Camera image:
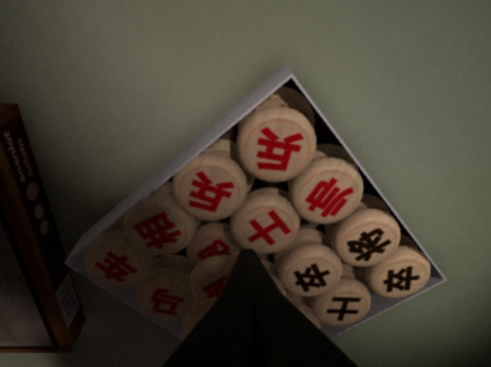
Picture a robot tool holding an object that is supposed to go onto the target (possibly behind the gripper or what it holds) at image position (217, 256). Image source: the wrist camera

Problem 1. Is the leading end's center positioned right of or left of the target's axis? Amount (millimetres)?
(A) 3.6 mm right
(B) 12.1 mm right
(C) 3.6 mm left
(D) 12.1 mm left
A
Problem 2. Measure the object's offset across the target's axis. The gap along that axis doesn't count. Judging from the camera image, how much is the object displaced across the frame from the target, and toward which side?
3.6 mm toward the right
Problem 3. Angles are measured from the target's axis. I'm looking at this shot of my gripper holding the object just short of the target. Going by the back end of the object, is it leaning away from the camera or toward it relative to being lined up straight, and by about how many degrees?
Away from the camera, 8.2°
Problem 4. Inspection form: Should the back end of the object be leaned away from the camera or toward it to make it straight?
The back end should be leaned 8.2° toward the camera.
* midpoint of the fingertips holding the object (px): (247, 262)
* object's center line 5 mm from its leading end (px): (224, 283)
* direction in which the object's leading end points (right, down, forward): [-0.02, -0.61, 0.80]
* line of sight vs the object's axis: 53.5°
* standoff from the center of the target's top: 9.2 mm
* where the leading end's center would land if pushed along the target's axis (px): (225, 257)
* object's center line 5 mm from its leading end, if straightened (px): (224, 282)
